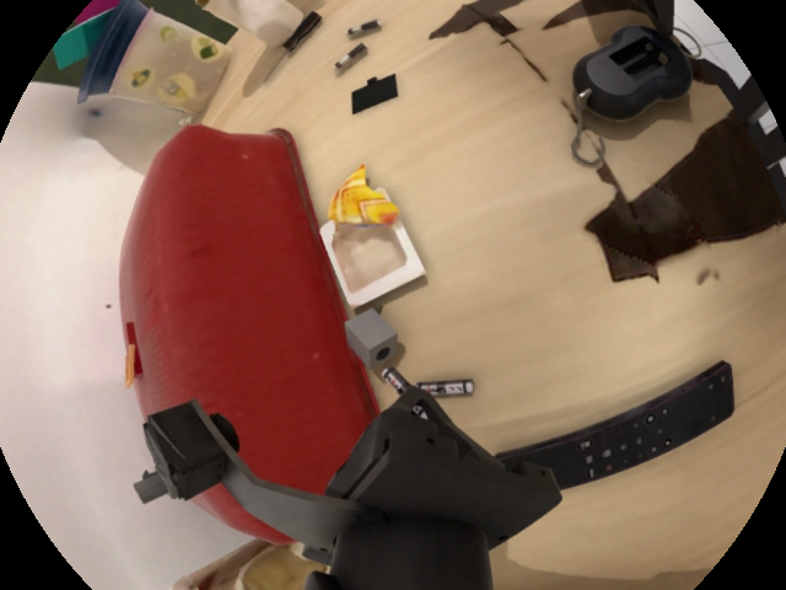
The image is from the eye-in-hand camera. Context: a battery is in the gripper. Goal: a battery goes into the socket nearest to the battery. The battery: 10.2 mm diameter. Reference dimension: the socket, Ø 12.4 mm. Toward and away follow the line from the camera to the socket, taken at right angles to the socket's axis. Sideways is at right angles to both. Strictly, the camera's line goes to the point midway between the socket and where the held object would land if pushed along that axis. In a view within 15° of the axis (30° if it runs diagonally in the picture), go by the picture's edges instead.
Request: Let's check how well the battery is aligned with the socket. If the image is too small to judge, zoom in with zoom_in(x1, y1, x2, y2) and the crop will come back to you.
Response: zoom_in(310, 310, 440, 440)
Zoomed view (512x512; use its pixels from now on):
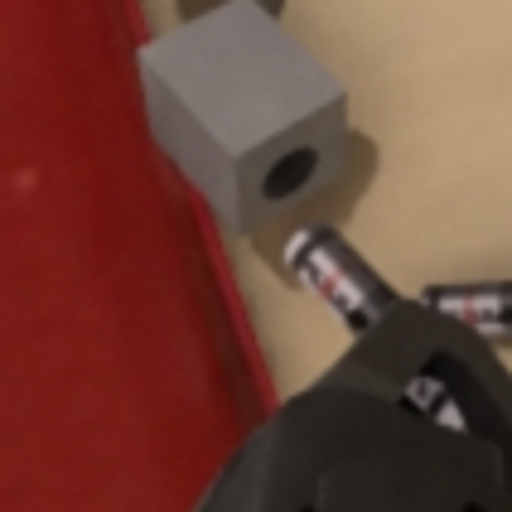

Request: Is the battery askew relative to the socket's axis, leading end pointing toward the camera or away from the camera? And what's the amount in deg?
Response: 0°

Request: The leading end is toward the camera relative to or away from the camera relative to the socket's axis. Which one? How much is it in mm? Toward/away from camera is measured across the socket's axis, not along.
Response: Toward, 2.6 mm

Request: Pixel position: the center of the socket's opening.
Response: [289, 173]

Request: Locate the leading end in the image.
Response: [302, 236]

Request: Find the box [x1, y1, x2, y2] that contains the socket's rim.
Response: [261, 146, 317, 200]

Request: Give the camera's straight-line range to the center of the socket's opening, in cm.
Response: 20.6 cm

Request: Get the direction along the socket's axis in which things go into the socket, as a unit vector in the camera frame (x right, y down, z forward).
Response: [-0.62, -0.53, 0.58]

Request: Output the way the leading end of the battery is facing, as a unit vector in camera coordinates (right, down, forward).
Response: [-0.62, -0.53, 0.58]

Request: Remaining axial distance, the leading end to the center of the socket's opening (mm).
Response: 12.2 mm

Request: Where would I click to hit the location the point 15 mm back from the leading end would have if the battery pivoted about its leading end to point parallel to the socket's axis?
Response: [358, 295]

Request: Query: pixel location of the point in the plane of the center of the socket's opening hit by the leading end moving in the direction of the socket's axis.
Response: [260, 191]
